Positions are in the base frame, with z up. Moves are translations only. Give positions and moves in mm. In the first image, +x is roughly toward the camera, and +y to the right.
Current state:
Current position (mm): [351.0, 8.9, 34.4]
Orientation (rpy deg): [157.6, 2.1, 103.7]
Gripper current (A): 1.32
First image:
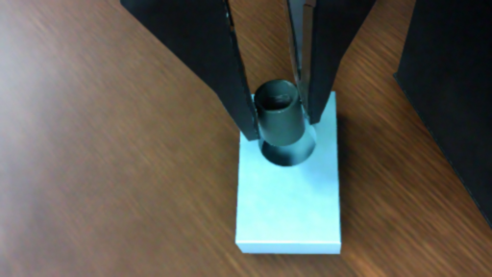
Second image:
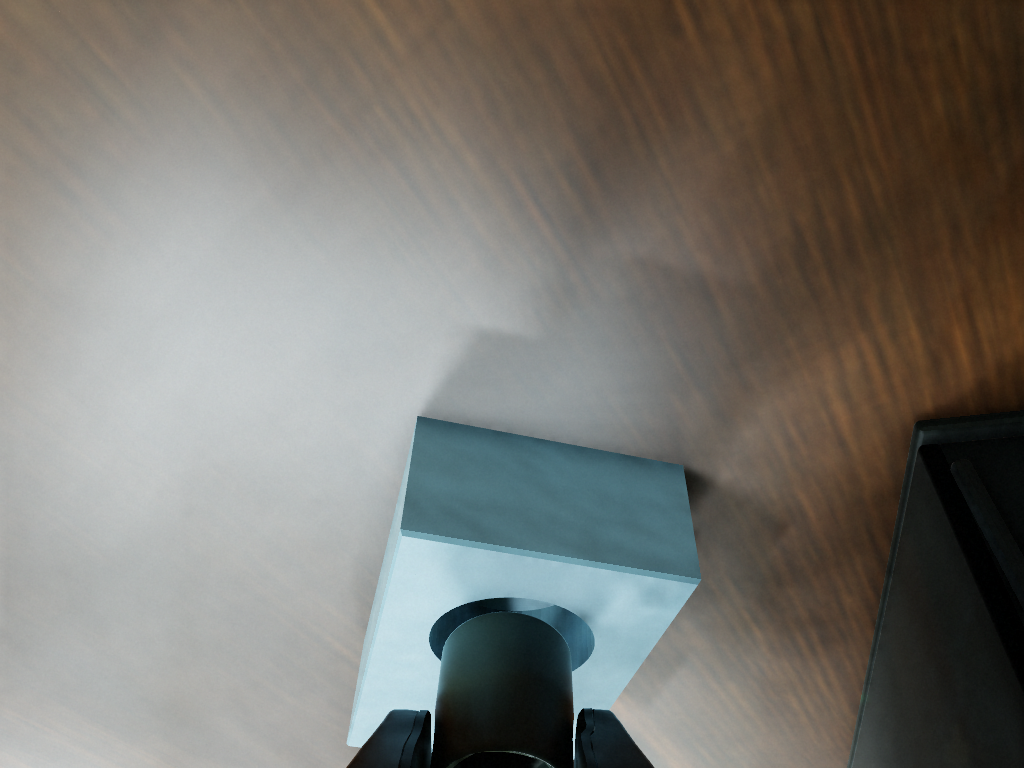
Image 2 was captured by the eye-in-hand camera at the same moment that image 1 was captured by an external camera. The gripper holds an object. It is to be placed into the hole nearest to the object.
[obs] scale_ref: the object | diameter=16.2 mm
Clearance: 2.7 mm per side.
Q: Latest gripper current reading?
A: 1.32 A

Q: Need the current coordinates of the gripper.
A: [351.0, 8.9, 34.4]

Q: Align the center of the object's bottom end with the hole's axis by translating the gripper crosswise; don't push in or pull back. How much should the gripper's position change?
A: [2.3, 1.1, 0.0]

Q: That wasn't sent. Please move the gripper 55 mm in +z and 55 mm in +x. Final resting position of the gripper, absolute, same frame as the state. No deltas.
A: [406.0, 8.9, 89.4]
